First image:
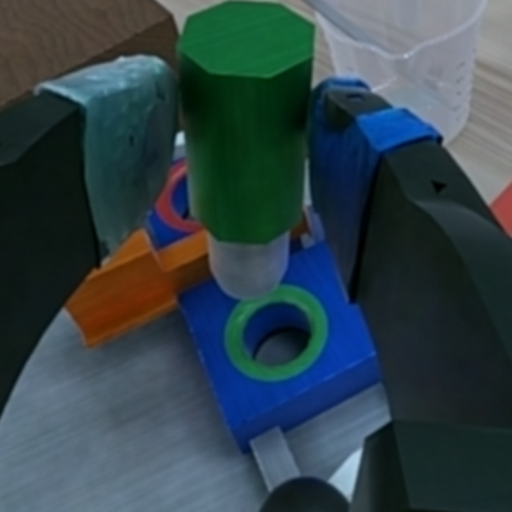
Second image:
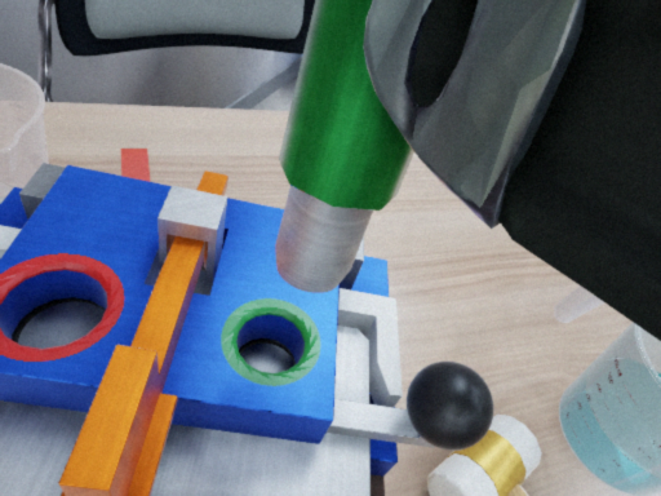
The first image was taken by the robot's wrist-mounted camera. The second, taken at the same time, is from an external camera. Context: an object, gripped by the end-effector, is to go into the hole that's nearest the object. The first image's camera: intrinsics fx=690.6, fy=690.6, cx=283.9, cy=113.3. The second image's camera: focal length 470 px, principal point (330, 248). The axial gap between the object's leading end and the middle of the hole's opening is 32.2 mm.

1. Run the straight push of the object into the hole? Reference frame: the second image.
Not yet. Tilt the object's top 12.0° nearer to the camera, pivoting on its leading end. Shift the object 4 mm to the left and 1 mm further from the camera. Then guide it straight in.

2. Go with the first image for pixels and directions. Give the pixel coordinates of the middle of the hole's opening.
(275, 330)

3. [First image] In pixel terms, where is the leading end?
(248, 273)

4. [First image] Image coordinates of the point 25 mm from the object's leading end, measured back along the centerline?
(248, 196)

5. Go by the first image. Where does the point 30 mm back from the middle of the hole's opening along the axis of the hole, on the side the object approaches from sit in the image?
(252, 263)

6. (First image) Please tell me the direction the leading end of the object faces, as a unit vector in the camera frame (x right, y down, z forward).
[-0.03, 0.77, 0.64]

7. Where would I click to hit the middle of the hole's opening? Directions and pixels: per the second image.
(272, 339)

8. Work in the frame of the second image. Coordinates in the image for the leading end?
(308, 271)

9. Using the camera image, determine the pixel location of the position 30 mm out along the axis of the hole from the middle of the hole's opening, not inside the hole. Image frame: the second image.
(291, 268)

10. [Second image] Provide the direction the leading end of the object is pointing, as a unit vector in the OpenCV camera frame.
[-0.27, 0.79, 0.55]

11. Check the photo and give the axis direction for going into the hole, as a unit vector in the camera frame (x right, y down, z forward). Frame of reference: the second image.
[-0.23, 0.66, 0.71]

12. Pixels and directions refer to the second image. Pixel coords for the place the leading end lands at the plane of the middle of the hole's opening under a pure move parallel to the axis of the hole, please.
(284, 347)

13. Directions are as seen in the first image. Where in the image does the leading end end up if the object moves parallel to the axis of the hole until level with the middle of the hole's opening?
(275, 344)
